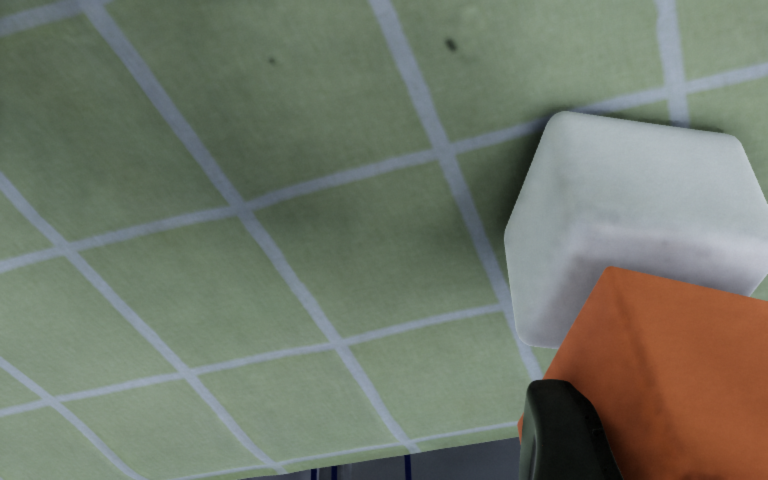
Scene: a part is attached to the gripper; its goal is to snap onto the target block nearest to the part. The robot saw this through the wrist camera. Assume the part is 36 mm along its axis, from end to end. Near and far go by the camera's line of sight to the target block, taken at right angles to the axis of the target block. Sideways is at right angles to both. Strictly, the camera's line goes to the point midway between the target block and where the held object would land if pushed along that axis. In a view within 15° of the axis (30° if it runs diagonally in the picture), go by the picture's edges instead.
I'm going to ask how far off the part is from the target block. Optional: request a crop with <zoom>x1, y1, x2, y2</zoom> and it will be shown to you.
<zoom>318, 30, 768, 480</zoom>
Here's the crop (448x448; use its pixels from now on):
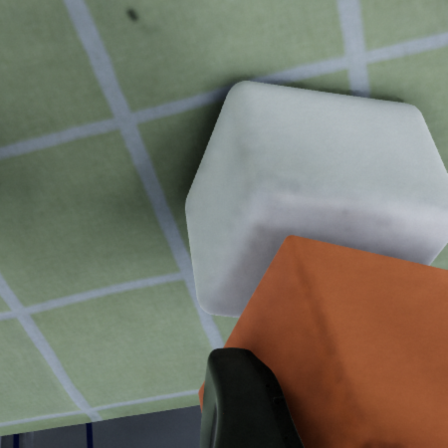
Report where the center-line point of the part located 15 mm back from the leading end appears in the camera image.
(370, 415)
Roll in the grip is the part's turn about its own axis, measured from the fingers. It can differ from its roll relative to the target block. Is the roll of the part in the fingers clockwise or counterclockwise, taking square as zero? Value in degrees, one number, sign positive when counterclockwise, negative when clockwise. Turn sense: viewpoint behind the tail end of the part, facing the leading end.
-16
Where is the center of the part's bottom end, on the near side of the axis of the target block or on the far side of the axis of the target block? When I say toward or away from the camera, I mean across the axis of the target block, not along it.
Far side
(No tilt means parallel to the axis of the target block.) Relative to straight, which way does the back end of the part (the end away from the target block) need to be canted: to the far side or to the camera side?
Far side
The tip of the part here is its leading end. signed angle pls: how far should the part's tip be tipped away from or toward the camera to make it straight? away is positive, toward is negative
-9°
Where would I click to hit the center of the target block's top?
(324, 273)
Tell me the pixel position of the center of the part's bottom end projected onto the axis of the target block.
(337, 321)
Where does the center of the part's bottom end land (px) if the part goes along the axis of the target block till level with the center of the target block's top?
(329, 291)
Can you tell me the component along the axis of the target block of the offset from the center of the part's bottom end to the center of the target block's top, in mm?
9.1 mm
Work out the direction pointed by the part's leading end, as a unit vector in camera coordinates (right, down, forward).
[-0.01, -0.61, 0.80]
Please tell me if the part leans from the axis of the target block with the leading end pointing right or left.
Left
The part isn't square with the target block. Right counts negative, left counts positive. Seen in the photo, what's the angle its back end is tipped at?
-5°
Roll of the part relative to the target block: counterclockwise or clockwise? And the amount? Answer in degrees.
Clockwise, 6°
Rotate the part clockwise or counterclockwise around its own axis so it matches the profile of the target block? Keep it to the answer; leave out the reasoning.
Counterclockwise
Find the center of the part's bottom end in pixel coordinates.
(341, 338)
